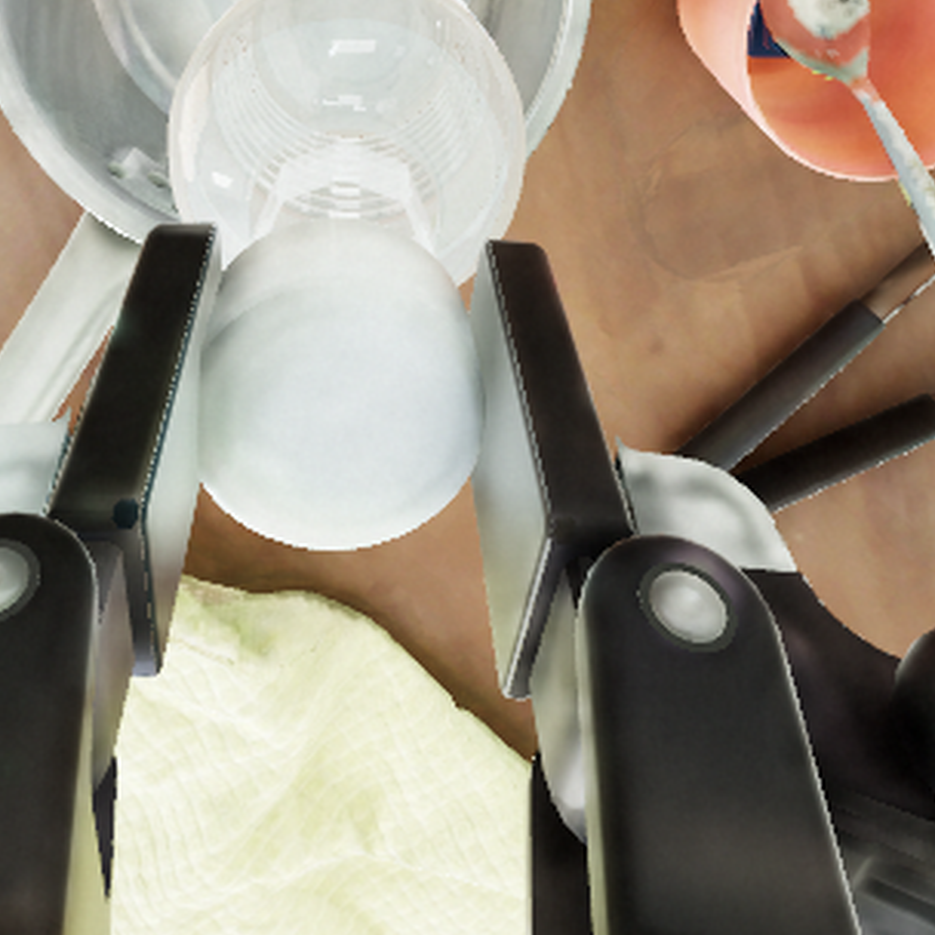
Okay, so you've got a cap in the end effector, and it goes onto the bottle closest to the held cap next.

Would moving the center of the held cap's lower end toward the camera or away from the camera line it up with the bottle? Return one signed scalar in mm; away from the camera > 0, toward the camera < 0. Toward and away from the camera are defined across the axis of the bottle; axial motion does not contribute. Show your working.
Leading end at [335, 342], bottle at [342, 258]
Gap along the axis ≈ 19.9 mm
Pushed straight on, it lands at [339, 269]
Its miss has a component of 11.1 px away from the camera
Scale that way ≈ 7.02 px/mm
Offset = 11.1 / 7.02 = 1.6 mm
So: -1.6
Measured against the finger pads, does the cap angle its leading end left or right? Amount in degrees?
0 deg
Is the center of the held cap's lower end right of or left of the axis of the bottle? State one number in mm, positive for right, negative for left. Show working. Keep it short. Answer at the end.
Leading end at [335, 342], bottle at [342, 258]
Gap along the axis ≈ 19.9 mm
Pushed straight on, it lands at [339, 269]
Its miss has a component of 2.4 px left
Scale that way ≈ 7.61 px/mm
Offset = 2.4 / 7.61 = 0.3 mm
So: -0.3
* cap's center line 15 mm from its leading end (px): [334, 415]
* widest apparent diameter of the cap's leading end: 269 px
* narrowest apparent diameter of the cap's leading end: 242 px
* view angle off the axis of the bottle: 23 deg
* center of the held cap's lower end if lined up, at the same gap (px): [339, 329]
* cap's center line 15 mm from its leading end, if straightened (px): [331, 418]
